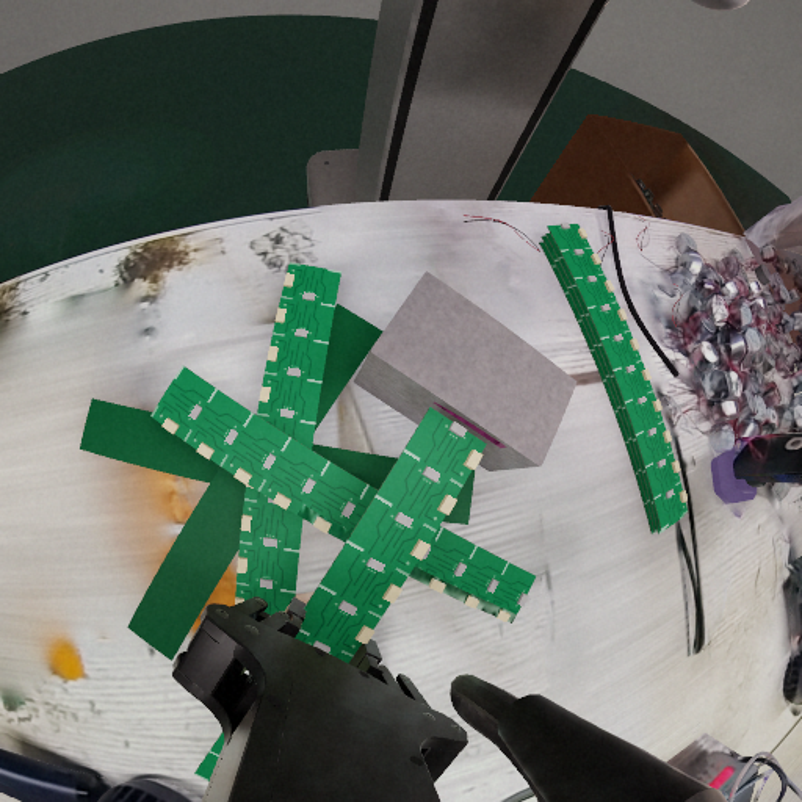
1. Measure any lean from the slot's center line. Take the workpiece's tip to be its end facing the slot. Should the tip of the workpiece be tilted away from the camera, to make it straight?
Yes
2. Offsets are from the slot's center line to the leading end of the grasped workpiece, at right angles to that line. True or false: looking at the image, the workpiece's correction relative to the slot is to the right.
True
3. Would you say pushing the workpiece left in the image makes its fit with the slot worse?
Yes
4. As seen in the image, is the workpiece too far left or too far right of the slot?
Too far left
